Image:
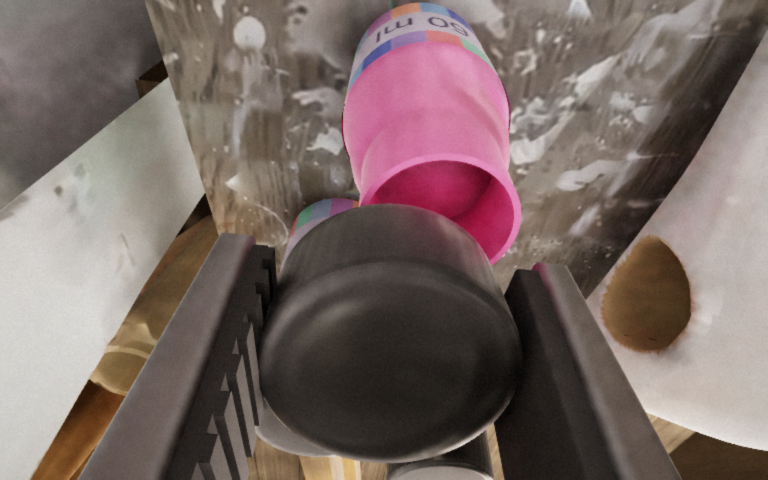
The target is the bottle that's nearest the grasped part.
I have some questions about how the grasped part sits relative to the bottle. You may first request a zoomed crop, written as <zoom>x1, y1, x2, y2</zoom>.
<zoom>220, 100, 600, 480</zoom>
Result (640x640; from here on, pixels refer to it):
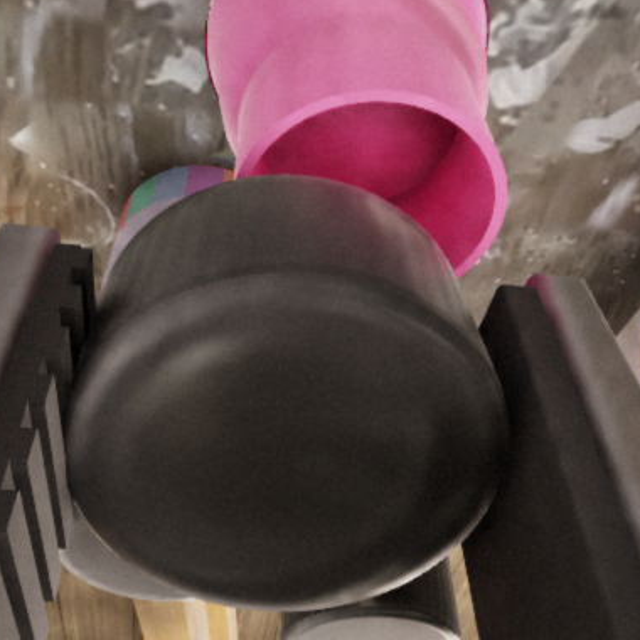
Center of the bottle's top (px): (367, 212)
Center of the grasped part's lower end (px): (281, 340)
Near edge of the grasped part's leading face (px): (263, 172)
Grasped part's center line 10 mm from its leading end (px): (283, 409)
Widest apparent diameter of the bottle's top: 279 px
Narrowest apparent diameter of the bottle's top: 218 px
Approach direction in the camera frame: [0.01, -0.64, 0.77]
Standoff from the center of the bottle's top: 0.0106 m
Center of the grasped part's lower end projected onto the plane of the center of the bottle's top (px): (282, 267)
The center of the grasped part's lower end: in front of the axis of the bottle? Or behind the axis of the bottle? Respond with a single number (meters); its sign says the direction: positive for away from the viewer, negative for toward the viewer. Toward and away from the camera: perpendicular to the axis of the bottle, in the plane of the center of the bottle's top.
0.0069
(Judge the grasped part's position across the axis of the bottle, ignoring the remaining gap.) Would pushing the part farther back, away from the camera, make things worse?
Yes
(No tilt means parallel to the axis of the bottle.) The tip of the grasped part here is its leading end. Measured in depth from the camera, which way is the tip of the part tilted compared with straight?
Away from the camera
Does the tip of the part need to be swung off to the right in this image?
Yes.
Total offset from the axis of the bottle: 0.0117 m
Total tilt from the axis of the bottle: 12 degrees
